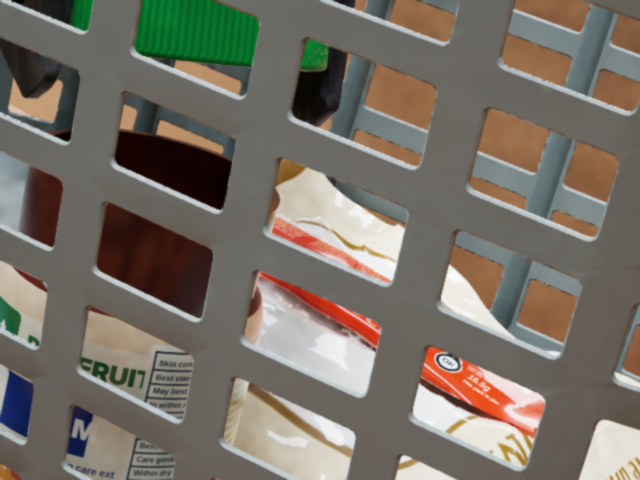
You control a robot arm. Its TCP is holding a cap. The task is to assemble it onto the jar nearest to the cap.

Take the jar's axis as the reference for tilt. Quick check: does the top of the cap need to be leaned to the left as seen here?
No.

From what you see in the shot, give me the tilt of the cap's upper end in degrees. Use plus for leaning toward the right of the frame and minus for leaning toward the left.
-6.8°

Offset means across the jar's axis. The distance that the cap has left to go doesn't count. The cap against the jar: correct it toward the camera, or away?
toward the camera

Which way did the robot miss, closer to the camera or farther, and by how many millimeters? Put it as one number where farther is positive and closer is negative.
+4 mm

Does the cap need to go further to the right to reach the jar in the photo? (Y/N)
Y

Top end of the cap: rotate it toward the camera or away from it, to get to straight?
Toward

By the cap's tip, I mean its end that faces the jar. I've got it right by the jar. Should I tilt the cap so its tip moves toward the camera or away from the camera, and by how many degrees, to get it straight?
Tip away from the camera, 12.6°
